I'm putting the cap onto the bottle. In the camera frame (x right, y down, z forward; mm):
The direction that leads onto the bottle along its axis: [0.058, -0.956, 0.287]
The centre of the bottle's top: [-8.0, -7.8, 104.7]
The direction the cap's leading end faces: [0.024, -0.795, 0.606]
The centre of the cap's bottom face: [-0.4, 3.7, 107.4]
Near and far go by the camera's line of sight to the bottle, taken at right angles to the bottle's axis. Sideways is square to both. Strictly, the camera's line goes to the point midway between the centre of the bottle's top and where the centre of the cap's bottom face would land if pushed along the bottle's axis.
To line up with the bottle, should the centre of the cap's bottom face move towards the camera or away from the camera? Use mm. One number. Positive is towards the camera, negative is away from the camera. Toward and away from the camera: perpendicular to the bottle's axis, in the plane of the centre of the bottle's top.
5
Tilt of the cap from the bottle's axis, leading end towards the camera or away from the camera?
away
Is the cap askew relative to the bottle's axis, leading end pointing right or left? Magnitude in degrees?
1° left
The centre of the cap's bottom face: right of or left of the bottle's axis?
right
